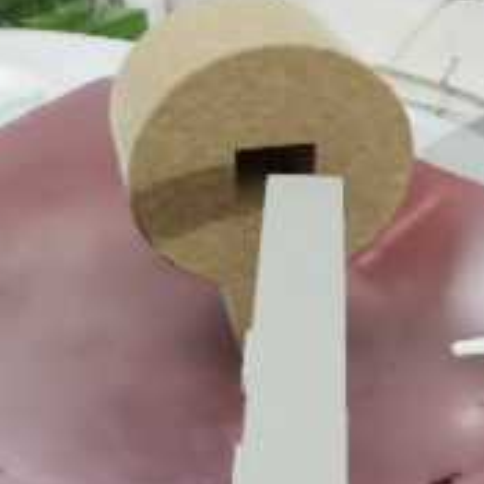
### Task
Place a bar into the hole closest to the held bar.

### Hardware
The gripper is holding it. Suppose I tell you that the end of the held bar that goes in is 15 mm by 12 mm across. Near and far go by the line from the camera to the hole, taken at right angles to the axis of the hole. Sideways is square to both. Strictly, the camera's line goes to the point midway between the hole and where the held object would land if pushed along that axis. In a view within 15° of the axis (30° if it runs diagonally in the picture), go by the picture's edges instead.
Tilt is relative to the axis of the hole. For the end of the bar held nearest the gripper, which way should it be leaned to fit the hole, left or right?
right

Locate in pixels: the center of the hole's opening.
(275, 173)

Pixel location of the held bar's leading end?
(304, 197)

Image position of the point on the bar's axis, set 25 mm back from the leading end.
(301, 266)

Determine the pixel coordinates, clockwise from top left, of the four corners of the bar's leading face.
(267, 172), (342, 175), (339, 222), (267, 219)

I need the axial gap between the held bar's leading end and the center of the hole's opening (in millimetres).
13

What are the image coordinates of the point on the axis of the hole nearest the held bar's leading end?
(289, 201)

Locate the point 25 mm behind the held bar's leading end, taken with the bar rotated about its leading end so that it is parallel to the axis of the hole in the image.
(338, 260)

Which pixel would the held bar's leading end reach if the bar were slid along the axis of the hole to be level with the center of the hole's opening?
(288, 170)
